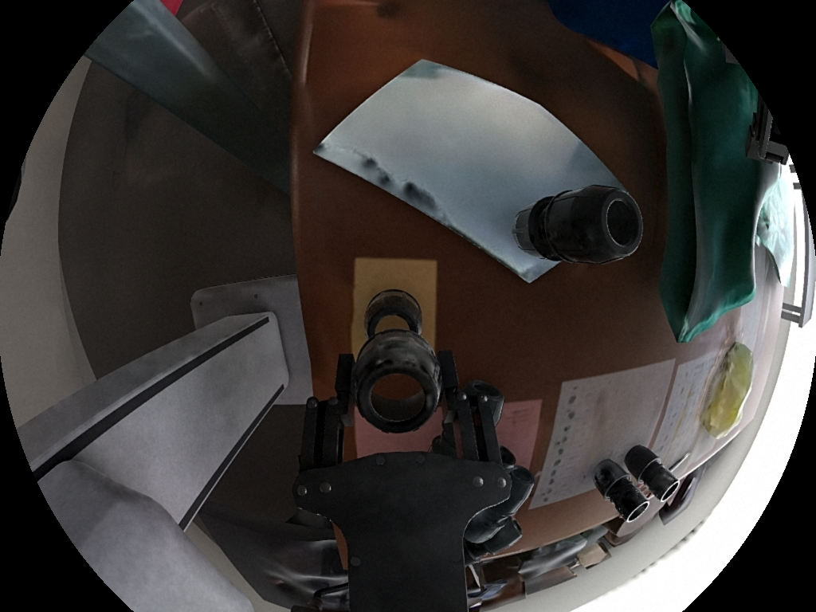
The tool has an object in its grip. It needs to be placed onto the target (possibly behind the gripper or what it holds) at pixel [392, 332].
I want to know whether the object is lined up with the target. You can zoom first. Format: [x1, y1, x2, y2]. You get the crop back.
[320, 260, 480, 420]
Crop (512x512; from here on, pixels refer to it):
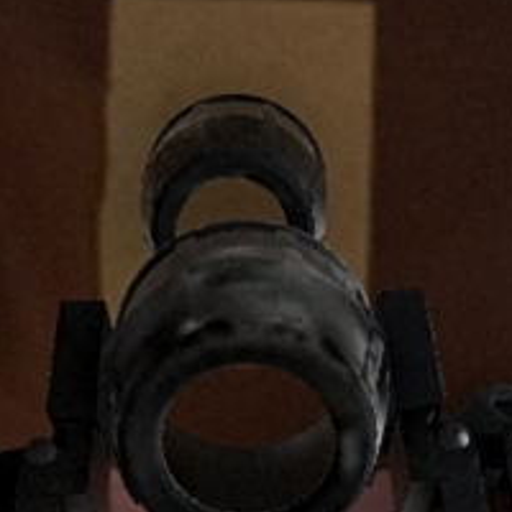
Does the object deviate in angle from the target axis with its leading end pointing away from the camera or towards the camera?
Away
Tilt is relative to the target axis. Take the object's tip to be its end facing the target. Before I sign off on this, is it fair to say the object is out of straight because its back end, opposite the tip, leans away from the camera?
No
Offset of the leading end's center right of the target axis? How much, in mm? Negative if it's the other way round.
3
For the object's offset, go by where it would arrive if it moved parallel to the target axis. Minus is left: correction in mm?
-3 mm
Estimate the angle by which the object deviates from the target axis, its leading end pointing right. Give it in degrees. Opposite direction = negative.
0
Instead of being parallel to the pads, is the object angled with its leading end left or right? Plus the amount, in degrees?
0°
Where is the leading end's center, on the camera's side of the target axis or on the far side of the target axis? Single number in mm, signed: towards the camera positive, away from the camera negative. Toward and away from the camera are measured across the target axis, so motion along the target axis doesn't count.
-12
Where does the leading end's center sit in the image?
(245, 346)
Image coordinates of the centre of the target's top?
(232, 232)
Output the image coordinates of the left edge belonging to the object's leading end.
(115, 341)
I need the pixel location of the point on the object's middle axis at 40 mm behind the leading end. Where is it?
(247, 432)
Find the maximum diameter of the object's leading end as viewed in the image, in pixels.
259 px
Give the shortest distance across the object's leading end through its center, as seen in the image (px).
244 px
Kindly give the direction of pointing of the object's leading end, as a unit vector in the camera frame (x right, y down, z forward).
[-0.04, -0.08, 1.00]
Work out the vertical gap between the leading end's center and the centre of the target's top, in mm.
33 mm
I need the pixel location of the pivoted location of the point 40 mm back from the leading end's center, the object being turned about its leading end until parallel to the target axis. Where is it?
(245, 459)
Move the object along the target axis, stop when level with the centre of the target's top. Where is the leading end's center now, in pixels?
(245, 285)
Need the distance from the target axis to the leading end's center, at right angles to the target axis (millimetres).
12 mm
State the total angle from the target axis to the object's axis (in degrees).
6°
